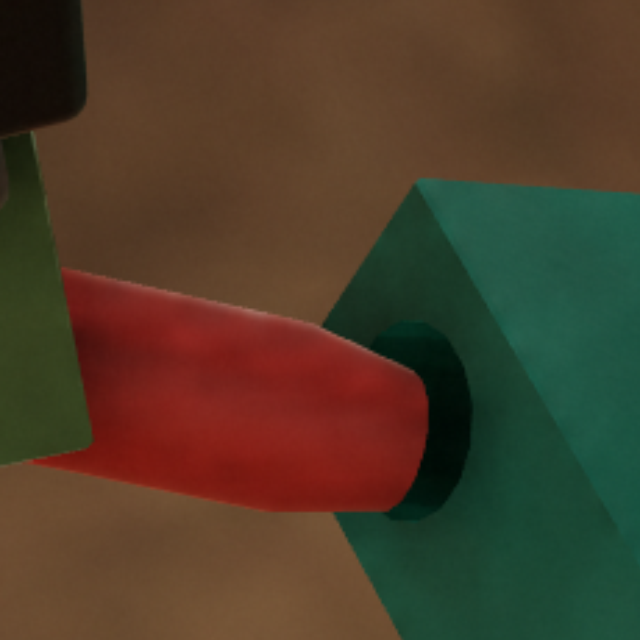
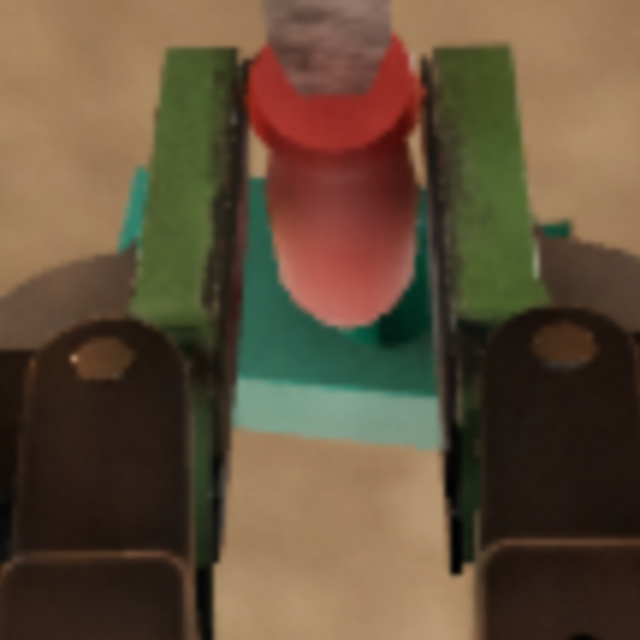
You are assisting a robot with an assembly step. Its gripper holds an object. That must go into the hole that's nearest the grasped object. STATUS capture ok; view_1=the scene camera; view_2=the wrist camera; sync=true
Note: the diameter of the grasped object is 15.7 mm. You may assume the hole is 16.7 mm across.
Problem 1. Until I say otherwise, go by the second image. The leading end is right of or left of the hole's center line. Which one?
Left
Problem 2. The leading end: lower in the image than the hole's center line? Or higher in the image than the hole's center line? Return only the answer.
Lower
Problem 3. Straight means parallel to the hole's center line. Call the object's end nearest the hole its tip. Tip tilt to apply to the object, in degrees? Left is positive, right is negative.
-15°
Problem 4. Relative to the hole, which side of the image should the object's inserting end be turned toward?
Right
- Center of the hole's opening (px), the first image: (408, 421)
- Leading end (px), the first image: (394, 440)
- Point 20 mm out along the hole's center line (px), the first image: (215, 414)
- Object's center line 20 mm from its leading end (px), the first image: (175, 393)
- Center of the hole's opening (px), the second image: (388, 281)
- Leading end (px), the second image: (348, 281)
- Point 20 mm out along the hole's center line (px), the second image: (340, 232)
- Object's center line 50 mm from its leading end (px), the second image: (335, 128)
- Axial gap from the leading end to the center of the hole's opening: 4 mm
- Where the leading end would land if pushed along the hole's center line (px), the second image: (358, 290)
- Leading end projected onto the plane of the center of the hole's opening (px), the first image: (434, 441)
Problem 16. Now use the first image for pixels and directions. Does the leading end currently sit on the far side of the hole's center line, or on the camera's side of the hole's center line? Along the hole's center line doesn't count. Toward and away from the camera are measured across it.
Camera's side
